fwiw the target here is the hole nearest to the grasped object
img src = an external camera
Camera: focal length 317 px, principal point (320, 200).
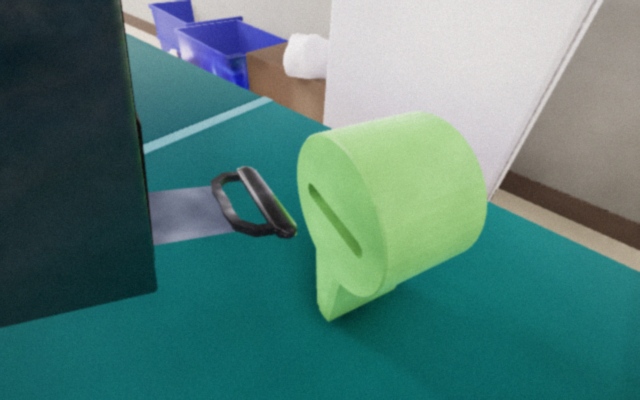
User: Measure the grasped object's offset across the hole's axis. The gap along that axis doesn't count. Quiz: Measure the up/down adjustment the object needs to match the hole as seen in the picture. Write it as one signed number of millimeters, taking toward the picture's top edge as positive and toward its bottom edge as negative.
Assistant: -9.3 mm
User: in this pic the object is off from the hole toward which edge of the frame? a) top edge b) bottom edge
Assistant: a
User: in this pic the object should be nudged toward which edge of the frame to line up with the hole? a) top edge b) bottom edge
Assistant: b
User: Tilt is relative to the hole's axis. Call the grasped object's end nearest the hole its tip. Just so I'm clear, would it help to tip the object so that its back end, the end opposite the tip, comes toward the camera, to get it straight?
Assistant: No
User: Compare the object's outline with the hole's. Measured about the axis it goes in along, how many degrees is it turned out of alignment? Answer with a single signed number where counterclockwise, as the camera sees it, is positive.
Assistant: +4.4 degrees
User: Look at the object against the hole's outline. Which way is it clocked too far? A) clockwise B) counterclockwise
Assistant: B
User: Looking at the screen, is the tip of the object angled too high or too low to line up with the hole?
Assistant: Too low
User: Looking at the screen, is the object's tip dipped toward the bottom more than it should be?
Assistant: Yes
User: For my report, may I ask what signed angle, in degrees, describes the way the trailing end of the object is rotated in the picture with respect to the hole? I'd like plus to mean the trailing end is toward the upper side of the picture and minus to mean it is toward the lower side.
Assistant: +6.2°
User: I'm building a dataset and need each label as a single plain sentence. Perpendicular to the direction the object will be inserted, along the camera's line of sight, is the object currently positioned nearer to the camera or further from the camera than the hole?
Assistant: It is positioned nearer to the camera.
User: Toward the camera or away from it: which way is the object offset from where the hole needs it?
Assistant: Toward
